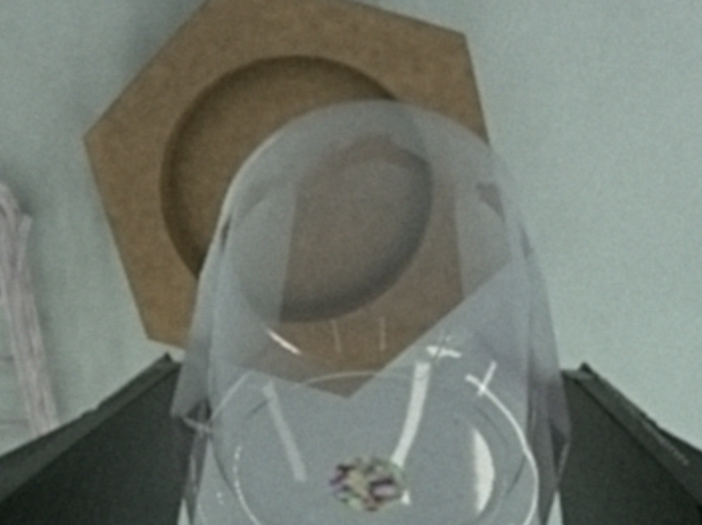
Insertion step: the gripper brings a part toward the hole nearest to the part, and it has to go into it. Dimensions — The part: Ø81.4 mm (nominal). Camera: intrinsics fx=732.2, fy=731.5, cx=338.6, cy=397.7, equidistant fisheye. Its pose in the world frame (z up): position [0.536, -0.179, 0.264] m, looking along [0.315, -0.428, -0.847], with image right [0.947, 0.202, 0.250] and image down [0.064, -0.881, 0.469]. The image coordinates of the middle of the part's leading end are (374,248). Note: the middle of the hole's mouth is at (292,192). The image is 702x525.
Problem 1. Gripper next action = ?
Swing the part's tail end 13° toward the top of the picture, pivoting on its leading end. Move the part 26.6 mm to the left and 9.3 mm toward the top of the picture. Then push it straight in.
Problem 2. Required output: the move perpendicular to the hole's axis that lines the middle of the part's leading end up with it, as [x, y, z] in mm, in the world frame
[-26.3, 3.8, -9.4]
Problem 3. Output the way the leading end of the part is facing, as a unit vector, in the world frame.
[0.26, 0.21, -0.94]
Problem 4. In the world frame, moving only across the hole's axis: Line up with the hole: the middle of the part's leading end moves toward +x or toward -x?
-x
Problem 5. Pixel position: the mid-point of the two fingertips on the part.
(371,347)
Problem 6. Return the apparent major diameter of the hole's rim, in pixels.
274
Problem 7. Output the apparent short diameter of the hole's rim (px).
267
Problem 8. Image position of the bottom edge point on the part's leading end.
(373,374)
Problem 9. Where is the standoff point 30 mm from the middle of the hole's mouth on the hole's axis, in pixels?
(276,209)
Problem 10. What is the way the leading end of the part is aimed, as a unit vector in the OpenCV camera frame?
[0.06, -0.61, 0.79]
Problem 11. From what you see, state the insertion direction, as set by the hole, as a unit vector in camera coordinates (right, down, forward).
[0.08, -0.42, 0.90]
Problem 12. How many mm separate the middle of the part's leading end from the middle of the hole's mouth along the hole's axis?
Hard to tell from nearly end-on: roughly 21 to 45 mm. A side view would help.
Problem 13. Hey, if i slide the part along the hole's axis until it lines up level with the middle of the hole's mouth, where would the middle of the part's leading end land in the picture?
(379,223)
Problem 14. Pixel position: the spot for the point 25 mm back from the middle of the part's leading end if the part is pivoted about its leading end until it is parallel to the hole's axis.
(370,273)
